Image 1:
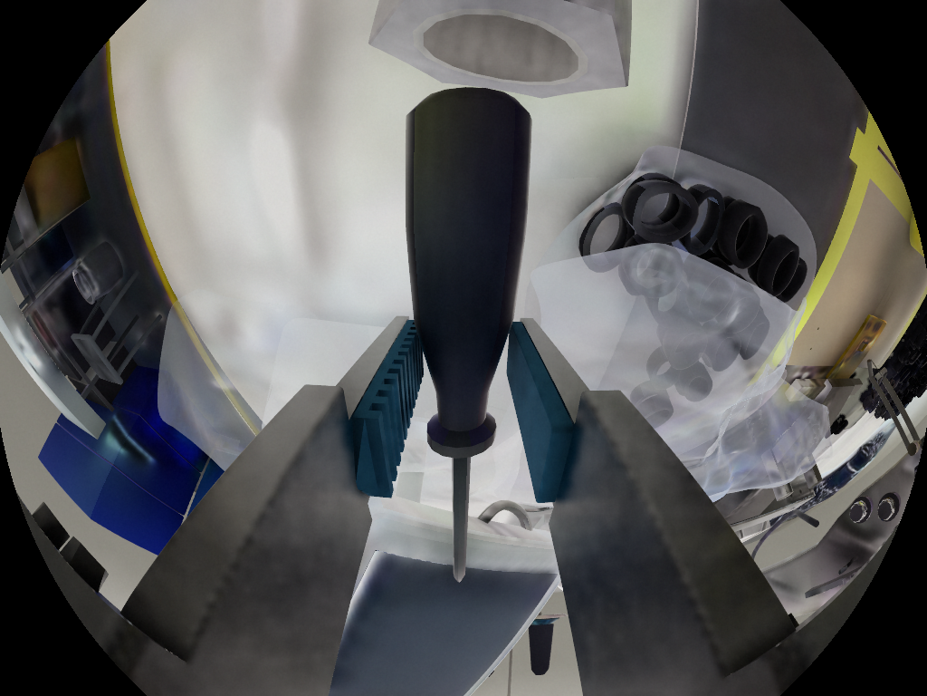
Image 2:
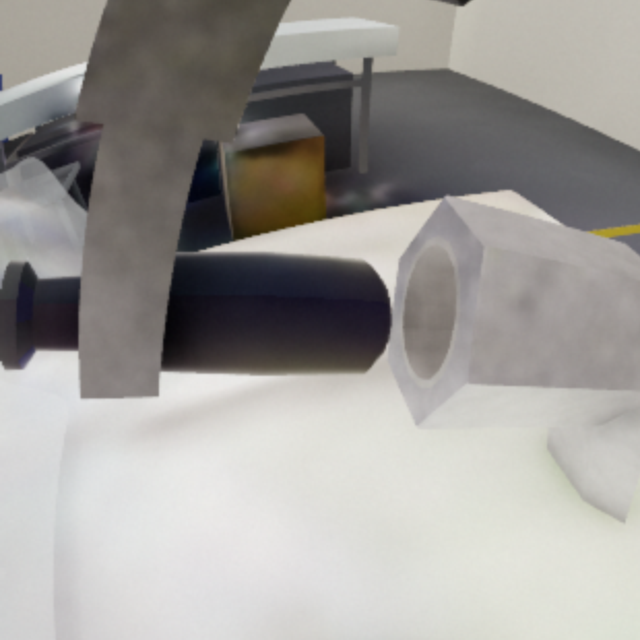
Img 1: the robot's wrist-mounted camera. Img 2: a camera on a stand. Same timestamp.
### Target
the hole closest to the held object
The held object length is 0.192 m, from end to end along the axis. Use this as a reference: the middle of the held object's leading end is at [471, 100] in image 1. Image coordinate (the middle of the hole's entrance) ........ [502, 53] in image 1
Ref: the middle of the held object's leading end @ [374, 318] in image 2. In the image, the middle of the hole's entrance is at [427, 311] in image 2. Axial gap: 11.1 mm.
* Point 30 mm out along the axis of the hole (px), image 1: [483, 177]
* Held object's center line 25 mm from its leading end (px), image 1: [469, 203]
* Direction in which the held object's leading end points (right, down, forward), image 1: [0.02, -0.91, -0.41]
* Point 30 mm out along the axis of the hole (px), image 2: [310, 299]
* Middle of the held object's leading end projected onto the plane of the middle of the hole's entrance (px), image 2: [414, 321]
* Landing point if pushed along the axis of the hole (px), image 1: [478, 60]
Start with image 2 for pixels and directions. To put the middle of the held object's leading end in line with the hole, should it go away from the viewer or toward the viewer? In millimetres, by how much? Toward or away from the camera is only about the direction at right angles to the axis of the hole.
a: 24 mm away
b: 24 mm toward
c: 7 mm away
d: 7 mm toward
d
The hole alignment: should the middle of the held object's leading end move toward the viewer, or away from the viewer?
Toward
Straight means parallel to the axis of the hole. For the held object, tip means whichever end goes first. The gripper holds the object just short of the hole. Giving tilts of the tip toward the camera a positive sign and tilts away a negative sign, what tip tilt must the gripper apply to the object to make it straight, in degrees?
+6°
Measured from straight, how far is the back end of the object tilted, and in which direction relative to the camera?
6°, toward the camera
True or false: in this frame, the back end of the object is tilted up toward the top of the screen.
False
